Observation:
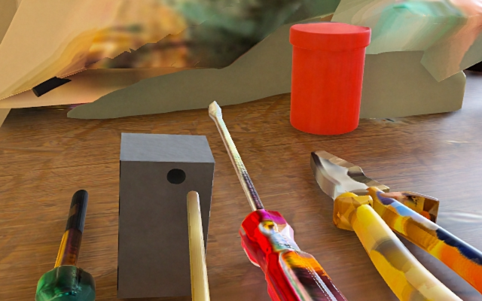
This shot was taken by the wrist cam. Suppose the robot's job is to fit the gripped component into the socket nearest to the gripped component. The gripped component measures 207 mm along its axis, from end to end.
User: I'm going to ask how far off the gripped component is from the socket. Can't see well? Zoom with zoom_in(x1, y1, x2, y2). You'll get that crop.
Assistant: zoom_in(130, 140, 240, 250)
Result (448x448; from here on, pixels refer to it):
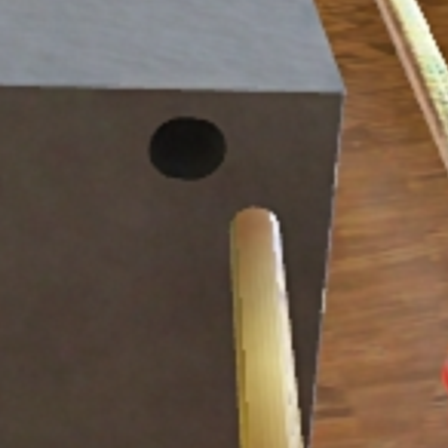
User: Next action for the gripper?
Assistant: Tilt the gripped component's back end 6° right and 5° farther from the camera, pivoting on its leading end. Shift the gripped component 4.8 mm left and 1.9 mm farther from the camera. Then push it straight in.
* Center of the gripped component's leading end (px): (254, 227)
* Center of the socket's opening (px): (187, 148)
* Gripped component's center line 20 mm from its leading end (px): (250, 329)
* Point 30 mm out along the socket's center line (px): (213, 296)
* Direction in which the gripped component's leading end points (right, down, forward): [-0.07, -0.33, 0.94]
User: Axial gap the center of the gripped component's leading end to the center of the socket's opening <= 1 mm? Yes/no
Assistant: No
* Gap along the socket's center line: 22.8 mm
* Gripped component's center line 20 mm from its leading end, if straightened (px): (280, 341)
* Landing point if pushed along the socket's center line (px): (230, 122)
